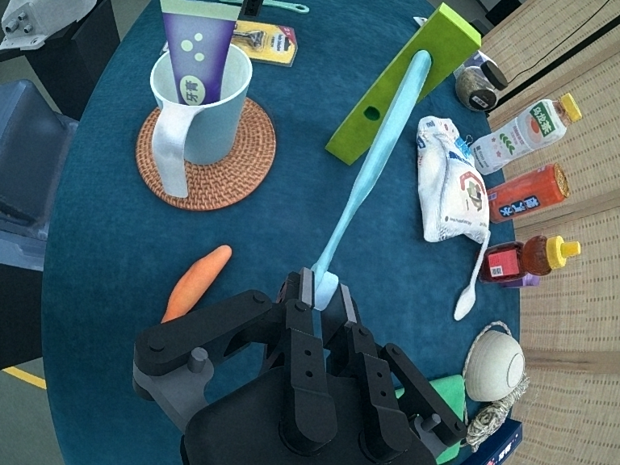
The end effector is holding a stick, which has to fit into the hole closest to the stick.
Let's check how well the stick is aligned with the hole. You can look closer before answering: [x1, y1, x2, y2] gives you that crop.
[380, 20, 490, 130]
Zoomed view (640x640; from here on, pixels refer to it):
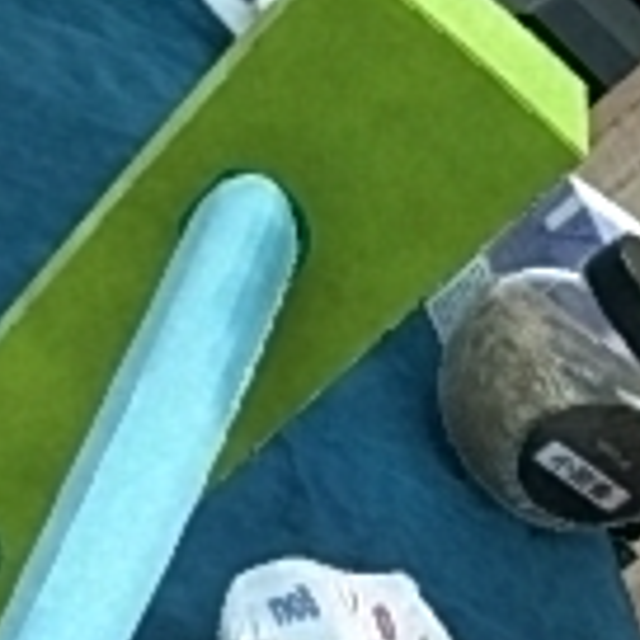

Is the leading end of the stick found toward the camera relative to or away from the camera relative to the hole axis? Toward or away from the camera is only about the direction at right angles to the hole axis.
toward

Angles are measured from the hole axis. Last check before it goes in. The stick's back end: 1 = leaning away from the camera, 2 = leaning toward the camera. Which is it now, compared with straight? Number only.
1

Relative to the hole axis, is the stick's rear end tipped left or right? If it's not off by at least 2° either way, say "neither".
neither
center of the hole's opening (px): (242, 229)
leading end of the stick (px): (259, 193)
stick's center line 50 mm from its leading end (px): (125, 489)
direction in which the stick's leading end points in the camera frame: [0.45, -0.89, -0.05]
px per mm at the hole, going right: 8.0
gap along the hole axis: 3.4 mm
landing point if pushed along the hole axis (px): (263, 184)
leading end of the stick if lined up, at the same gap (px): (238, 239)
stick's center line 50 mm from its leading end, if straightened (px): (178, 377)
